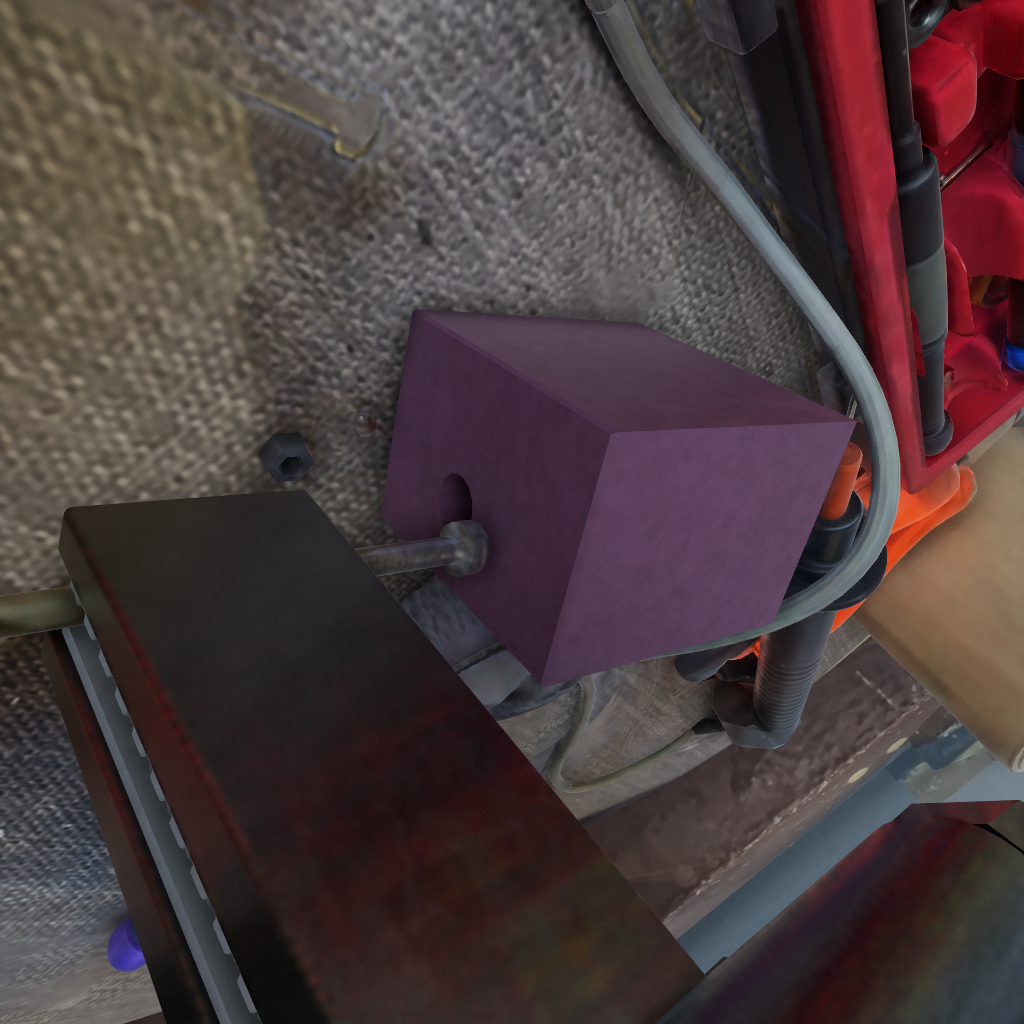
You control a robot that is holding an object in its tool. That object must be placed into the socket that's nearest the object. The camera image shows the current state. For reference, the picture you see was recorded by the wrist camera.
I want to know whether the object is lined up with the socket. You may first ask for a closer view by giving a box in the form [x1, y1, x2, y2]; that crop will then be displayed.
[340, 410, 590, 660]
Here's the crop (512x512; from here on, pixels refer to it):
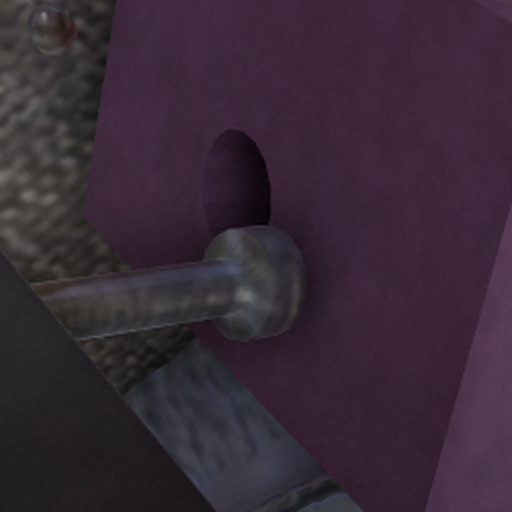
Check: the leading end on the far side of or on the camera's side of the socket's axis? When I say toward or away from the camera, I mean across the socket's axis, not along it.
camera's side
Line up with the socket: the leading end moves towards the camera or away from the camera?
away
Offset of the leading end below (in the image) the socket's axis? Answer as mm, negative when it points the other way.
6
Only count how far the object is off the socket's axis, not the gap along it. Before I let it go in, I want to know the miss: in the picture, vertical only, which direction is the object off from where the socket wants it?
Down
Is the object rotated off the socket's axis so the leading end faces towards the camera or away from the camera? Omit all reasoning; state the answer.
away
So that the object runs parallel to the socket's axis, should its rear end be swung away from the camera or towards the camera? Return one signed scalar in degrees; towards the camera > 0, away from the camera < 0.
-8.3
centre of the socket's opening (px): (236, 195)
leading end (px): (279, 278)
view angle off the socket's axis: 58.0 degrees
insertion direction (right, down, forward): [0.80, -0.09, 0.59]
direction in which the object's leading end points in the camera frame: [0.71, -0.08, 0.70]
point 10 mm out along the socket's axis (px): (101, 209)
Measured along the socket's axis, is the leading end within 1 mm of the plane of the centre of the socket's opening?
yes
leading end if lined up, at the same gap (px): (228, 196)
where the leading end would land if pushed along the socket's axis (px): (287, 277)
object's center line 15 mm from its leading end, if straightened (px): (67, 308)
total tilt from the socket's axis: 8.3 degrees
